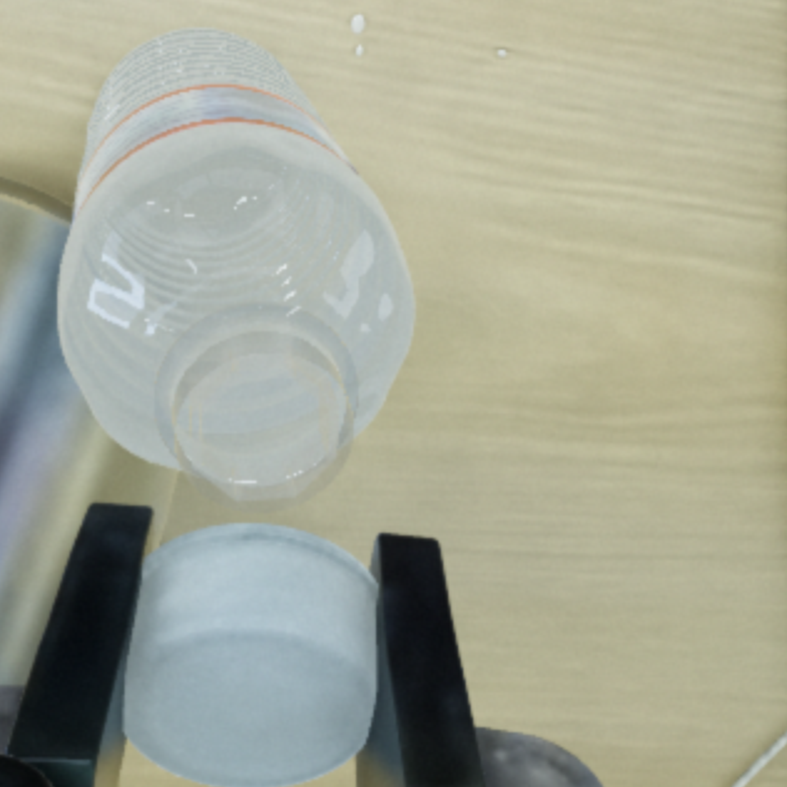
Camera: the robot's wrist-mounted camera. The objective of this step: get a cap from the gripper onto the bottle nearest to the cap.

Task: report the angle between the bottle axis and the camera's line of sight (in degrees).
29

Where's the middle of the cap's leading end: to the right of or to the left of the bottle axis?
Left

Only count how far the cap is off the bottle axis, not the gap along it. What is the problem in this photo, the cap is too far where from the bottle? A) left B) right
A

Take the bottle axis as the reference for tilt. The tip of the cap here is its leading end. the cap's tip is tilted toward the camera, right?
yes

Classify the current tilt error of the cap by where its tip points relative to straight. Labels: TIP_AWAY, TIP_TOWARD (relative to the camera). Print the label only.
TIP_TOWARD

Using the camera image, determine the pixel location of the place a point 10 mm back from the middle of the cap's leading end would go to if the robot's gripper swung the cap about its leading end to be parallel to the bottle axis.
(262, 681)

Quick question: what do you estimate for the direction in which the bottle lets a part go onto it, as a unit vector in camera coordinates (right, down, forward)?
[-0.16, -0.34, 0.93]

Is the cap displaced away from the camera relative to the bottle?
Yes

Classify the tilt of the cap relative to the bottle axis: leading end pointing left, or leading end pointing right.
Right

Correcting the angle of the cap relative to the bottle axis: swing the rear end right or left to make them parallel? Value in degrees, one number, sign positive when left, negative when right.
-10

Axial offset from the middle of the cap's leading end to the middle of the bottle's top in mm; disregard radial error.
37 mm

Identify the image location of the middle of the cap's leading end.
(253, 617)

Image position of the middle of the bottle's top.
(265, 436)

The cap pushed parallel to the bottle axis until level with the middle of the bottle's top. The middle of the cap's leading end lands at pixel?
(228, 450)

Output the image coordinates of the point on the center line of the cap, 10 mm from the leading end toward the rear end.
(247, 697)
